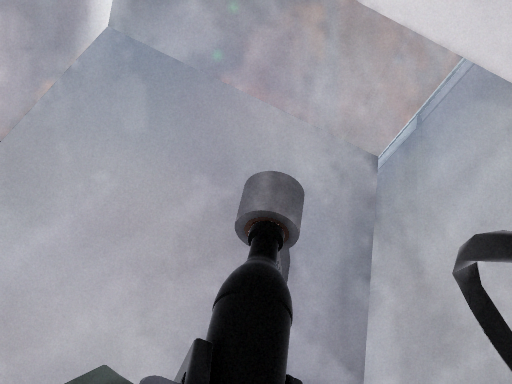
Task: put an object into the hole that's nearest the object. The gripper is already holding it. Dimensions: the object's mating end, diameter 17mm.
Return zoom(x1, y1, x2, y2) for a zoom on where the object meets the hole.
zoom(190, 174, 400, 384)
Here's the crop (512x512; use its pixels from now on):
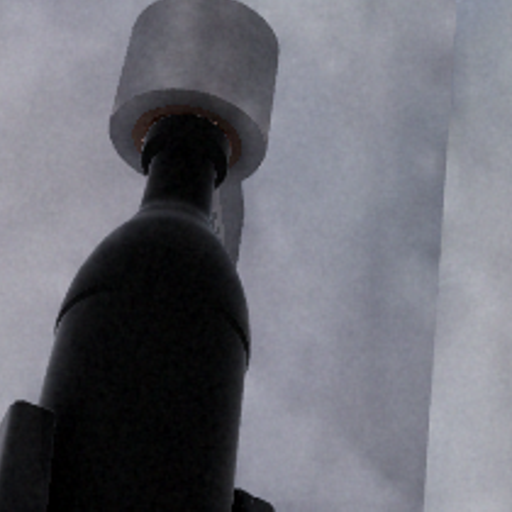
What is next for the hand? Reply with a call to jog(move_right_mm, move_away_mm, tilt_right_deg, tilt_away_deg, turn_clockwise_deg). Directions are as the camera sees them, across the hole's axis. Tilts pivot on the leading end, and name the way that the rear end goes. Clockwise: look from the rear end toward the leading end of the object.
jog(-0.3, 4.5, 0, 10, 0)
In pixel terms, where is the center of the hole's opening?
(186, 141)
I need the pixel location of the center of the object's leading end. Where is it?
(187, 144)
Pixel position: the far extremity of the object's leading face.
(181, 175)
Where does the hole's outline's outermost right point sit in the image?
(230, 150)
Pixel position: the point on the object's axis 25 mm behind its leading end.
(171, 236)
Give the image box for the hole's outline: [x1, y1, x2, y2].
[142, 112, 230, 169]
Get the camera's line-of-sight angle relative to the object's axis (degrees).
42 degrees
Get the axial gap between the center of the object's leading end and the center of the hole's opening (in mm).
4.2 mm
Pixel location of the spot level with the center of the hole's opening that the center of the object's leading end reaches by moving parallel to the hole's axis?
(190, 127)
